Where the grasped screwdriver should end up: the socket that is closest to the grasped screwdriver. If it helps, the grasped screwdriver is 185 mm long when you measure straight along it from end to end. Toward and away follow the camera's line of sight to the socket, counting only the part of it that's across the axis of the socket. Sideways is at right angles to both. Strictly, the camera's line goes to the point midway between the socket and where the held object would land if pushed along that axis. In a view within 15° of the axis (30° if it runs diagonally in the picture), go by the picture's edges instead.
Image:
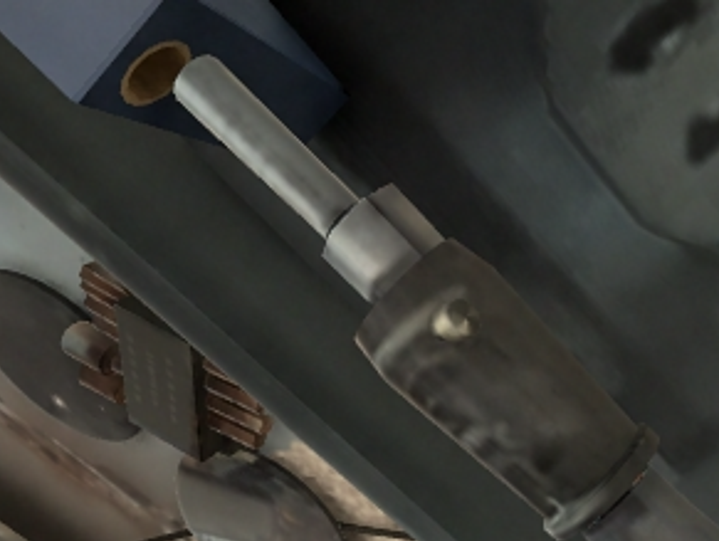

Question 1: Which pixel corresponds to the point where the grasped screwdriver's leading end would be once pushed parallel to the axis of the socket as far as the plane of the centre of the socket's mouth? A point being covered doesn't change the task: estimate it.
x=163, y=43
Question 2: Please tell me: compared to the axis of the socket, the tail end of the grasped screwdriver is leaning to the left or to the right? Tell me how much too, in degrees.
Right, 1°
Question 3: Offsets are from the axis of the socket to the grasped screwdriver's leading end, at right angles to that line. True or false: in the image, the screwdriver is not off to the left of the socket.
True
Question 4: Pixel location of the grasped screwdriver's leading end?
x=192, y=74
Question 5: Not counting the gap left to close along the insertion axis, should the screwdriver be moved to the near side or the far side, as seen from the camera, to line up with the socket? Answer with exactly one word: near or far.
far
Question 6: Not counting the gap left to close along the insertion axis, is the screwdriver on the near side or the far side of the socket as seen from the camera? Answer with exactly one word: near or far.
near
